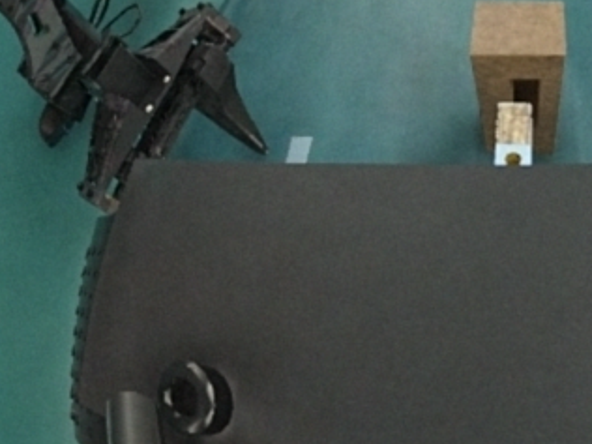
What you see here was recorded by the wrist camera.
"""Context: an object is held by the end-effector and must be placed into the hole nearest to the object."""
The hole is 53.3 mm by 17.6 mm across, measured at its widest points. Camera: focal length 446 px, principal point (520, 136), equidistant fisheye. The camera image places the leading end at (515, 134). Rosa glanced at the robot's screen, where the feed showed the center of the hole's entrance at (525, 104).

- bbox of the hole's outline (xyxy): [509, 78, 540, 126]
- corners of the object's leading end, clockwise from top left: (499, 103), (530, 104), (528, 160), (501, 160)
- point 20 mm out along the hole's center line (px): (524, 133)
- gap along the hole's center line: 2.52 cm
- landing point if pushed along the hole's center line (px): (516, 96)
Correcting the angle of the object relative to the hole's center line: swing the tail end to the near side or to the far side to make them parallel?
far side
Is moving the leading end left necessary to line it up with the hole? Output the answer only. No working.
no
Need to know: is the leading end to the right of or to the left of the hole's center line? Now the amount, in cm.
0.53 cm left
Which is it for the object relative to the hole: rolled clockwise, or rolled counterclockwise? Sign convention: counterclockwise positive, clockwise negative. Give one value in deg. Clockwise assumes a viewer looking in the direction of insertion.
-1
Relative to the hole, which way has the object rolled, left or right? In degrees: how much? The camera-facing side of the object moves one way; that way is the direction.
1° right
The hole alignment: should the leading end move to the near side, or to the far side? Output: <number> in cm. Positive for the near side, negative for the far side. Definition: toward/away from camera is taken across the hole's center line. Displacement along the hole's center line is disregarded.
-0.84
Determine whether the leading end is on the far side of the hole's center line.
no
